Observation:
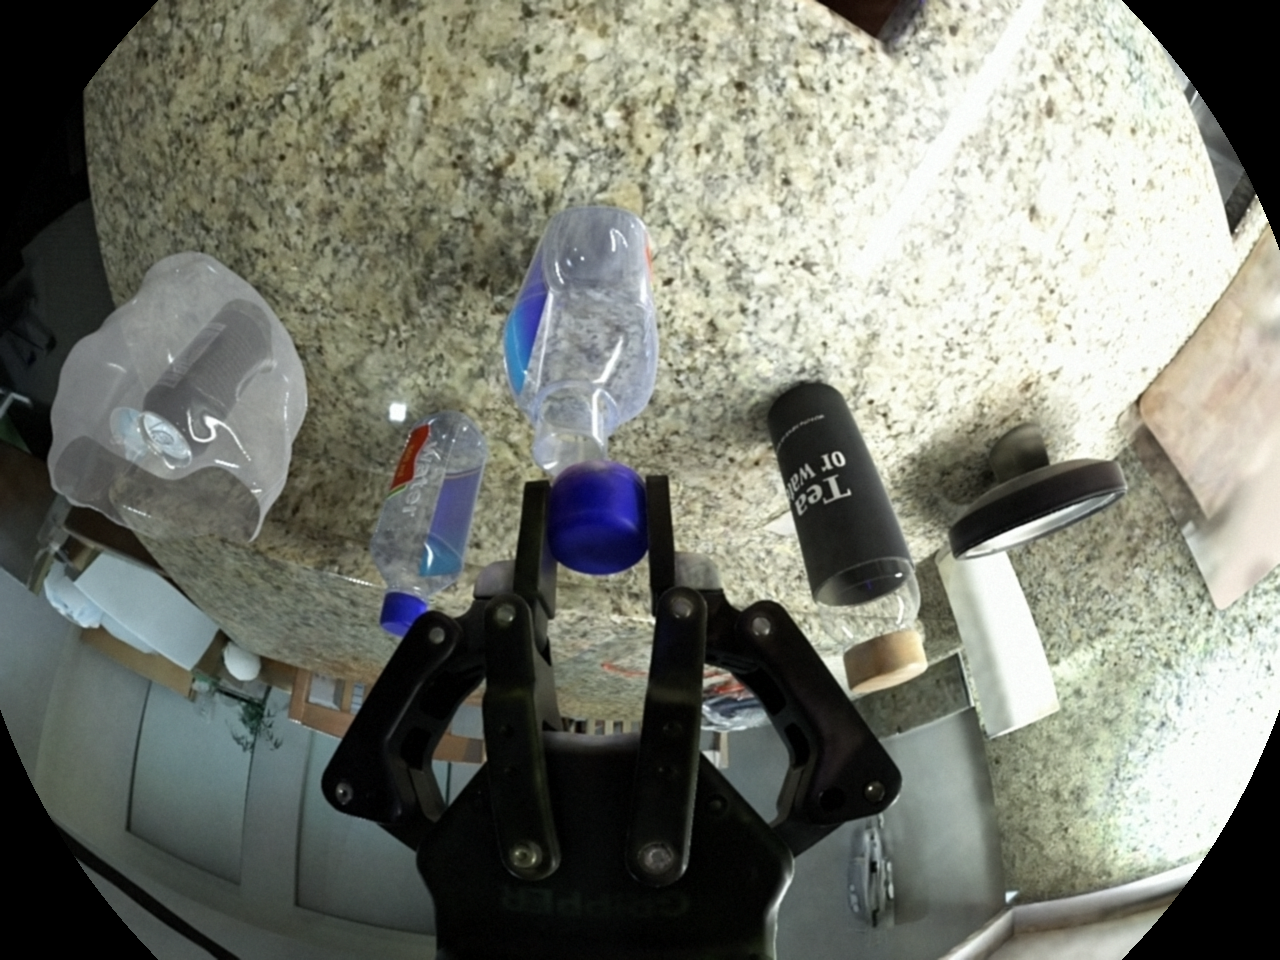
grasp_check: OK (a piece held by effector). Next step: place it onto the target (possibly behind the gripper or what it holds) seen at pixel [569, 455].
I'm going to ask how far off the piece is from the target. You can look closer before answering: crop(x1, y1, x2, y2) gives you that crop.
crop(440, 380, 680, 620)
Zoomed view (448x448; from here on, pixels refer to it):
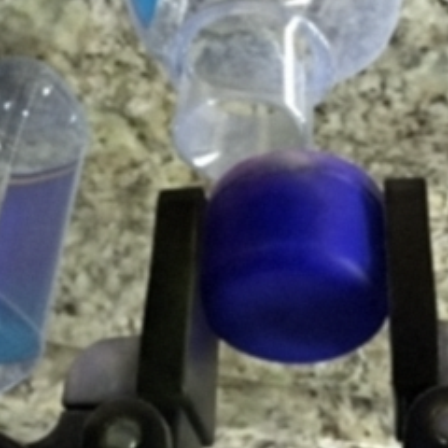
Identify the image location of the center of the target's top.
[241, 140]
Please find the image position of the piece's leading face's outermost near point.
[304, 148]
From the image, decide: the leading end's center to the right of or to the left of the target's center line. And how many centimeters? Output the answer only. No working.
right, 1.04 cm
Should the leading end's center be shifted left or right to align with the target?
left
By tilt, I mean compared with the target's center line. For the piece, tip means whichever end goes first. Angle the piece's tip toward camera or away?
toward
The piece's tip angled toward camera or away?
away
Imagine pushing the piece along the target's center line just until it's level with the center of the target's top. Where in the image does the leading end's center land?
[299, 151]
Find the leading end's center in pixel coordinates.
[297, 215]
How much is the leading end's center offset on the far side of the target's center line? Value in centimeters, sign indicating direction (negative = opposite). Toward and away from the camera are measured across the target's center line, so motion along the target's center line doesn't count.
0.18
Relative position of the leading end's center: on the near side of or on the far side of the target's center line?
far side
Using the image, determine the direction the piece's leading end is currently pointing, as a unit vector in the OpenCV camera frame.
[-0.03, -0.70, 0.71]
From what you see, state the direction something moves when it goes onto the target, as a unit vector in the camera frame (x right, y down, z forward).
[-0.03, -0.77, 0.64]
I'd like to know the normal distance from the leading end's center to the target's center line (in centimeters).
1.06 cm
